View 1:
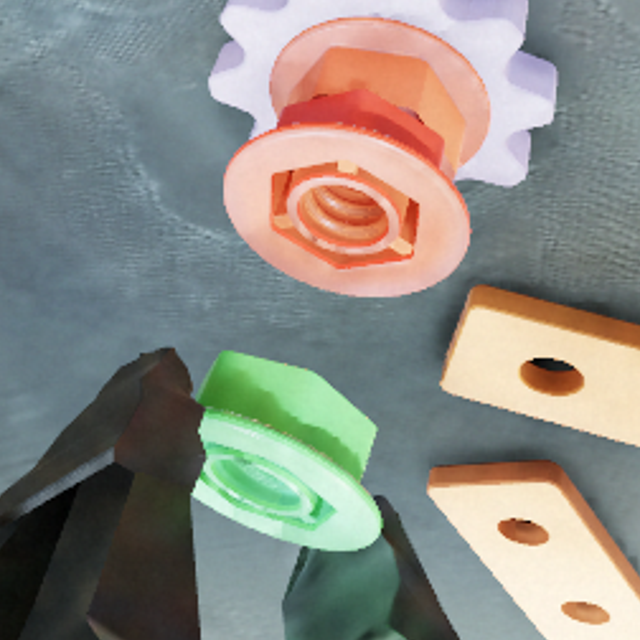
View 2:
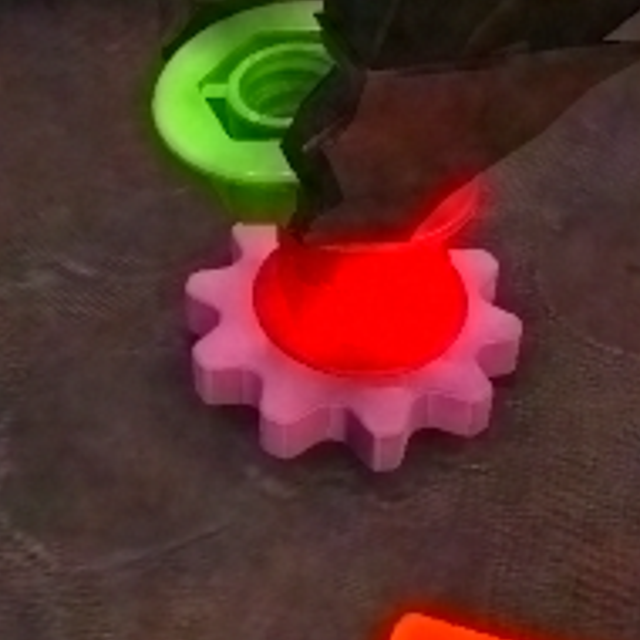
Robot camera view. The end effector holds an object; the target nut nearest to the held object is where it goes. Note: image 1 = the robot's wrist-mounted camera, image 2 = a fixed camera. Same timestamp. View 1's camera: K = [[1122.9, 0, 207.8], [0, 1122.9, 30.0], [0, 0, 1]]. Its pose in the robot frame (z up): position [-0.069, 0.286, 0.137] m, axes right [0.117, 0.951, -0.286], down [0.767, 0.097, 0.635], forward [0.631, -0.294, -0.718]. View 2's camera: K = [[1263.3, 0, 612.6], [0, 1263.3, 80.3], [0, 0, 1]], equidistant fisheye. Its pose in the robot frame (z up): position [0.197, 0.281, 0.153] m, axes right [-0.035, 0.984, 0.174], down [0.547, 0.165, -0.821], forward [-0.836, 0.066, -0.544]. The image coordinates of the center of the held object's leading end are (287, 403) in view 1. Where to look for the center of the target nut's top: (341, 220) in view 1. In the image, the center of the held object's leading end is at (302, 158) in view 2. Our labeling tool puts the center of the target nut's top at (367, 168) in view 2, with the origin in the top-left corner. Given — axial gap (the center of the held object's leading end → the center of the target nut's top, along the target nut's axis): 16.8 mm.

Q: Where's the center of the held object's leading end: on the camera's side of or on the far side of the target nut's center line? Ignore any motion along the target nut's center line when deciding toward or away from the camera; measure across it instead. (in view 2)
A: camera's side
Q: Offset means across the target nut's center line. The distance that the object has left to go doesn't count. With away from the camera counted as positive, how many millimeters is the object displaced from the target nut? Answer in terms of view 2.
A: -19.9 mm
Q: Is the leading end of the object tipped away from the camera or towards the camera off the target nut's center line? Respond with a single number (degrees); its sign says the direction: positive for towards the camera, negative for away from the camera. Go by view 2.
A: -4.4
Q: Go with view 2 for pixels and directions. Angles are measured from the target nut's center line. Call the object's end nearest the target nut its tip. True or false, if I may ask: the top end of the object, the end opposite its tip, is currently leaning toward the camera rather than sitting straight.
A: True
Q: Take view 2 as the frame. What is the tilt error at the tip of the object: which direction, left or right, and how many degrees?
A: Right, 7.9°
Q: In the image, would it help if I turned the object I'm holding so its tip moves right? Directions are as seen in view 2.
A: No
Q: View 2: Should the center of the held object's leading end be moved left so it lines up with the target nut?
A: no
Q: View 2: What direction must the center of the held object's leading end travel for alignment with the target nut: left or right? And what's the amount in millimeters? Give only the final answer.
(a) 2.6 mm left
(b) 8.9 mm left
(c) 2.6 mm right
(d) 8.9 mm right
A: d
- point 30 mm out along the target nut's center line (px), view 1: (291, 409)
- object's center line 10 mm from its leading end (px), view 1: (261, 469)
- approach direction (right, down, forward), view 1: [0.29, -0.63, 0.72]
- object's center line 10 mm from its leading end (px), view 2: (293, 97)
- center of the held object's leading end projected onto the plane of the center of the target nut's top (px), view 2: (299, 256)
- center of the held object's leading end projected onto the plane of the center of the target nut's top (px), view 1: (313, 307)
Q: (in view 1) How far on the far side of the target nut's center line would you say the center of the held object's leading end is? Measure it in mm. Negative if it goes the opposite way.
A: 21.8
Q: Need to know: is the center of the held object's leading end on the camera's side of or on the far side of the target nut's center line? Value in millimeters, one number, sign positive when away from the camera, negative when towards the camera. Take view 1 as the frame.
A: 21.8
